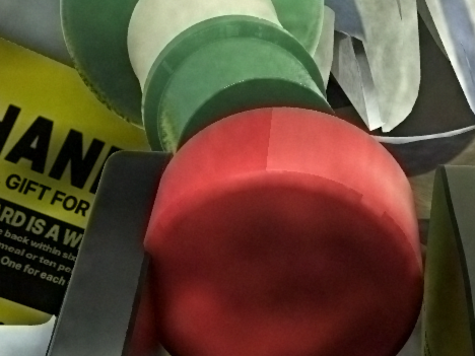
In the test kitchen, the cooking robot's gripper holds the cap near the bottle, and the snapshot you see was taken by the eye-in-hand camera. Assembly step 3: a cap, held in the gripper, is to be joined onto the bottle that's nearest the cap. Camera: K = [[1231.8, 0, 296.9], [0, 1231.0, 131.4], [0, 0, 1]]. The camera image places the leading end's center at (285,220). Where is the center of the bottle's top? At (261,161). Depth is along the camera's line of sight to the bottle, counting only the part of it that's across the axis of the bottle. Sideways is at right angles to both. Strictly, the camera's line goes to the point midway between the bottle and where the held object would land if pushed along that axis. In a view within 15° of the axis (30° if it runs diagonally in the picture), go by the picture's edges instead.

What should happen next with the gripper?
Swing the cap's back end 16.2 degrees right, pivoting on its leading end. Move the cap 3.6 mm away from the camera. Then push it straight on.

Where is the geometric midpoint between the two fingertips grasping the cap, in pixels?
(302,236)

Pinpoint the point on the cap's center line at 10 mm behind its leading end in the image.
(281,277)

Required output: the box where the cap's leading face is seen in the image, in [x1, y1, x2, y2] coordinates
[155, 105, 416, 324]

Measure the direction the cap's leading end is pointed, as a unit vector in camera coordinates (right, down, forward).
[0.03, -0.46, 0.89]

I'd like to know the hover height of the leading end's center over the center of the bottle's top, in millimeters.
24.0

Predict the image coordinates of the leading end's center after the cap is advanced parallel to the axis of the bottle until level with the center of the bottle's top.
(242,139)

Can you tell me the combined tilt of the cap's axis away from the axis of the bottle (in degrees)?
16.2
